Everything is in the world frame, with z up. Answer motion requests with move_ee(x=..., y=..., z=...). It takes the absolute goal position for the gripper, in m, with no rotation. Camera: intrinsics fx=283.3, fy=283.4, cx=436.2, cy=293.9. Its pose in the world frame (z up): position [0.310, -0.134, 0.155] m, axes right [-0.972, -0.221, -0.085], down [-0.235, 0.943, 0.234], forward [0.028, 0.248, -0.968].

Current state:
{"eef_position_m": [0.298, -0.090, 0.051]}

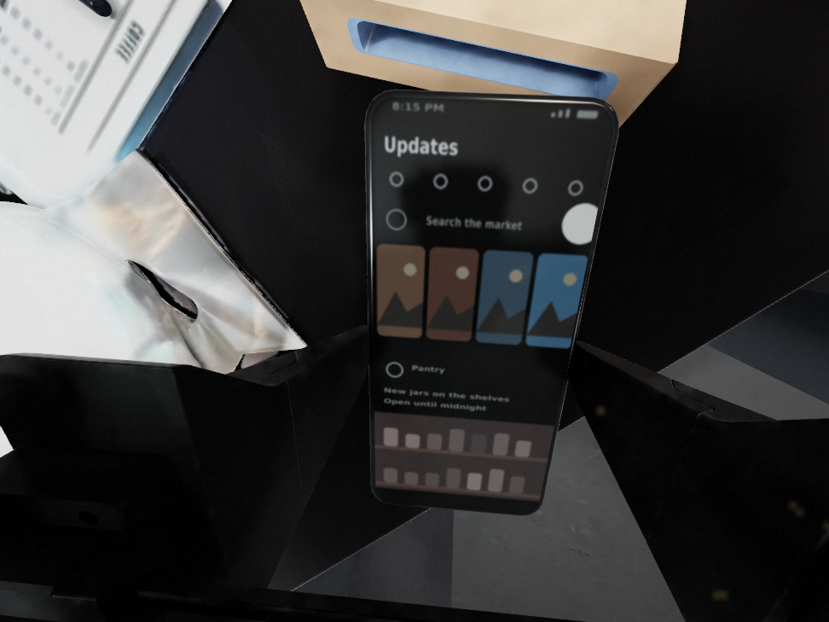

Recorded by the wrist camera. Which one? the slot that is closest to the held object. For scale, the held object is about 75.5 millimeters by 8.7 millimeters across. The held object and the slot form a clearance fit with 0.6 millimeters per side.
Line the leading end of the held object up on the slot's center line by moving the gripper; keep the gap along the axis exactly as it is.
move_ee(x=0.304, y=-0.089, z=0.050)
